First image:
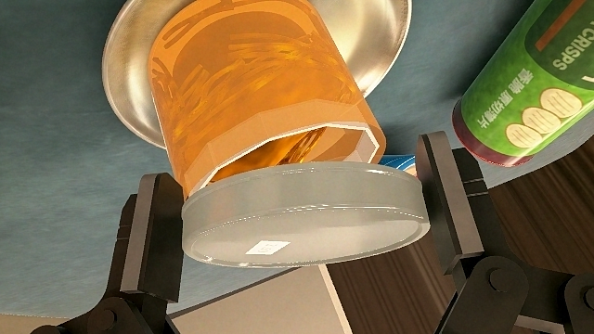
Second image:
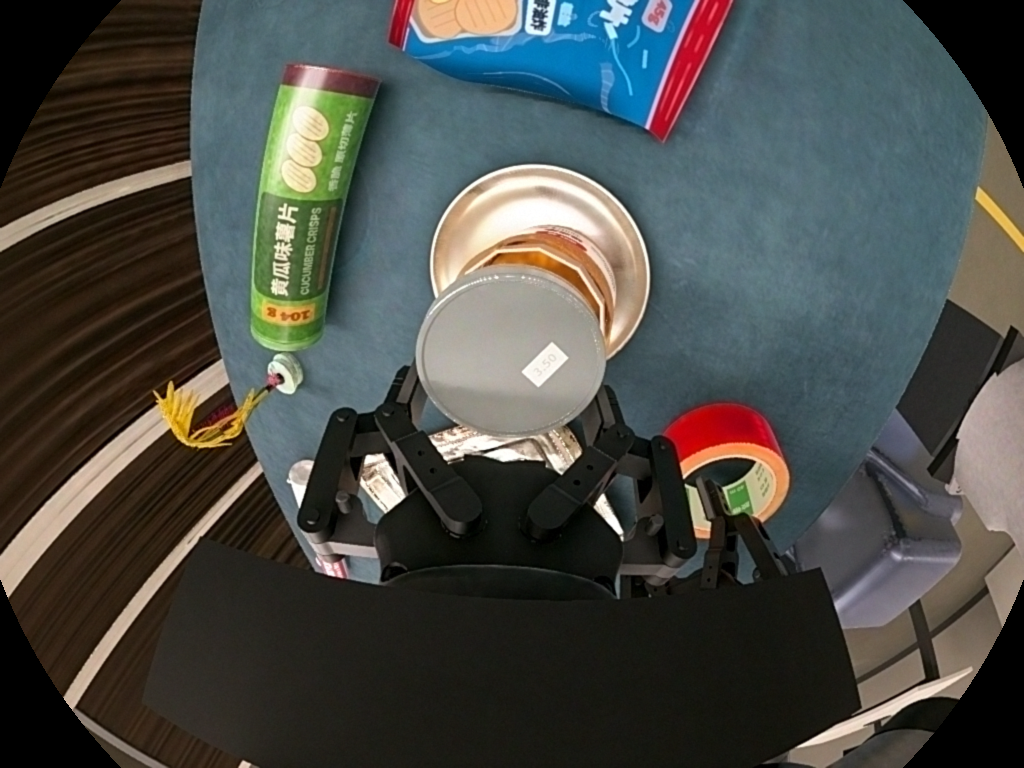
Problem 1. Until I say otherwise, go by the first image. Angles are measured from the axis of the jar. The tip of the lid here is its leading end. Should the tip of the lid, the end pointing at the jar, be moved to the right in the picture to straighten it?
No
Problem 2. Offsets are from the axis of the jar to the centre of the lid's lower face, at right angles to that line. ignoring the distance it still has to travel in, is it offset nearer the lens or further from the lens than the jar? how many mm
nearer the lens, 8.2 mm
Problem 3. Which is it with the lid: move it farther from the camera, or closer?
Move it farther from the camera, 8.2 mm.
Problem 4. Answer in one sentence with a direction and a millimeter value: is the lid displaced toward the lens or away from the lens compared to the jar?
It is displaced 8.2 mm toward the lens.
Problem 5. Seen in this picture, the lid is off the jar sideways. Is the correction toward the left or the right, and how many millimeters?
Toward the left, 1.6 mm
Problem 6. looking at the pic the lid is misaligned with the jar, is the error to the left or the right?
to the right
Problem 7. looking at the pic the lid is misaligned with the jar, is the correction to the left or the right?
to the left
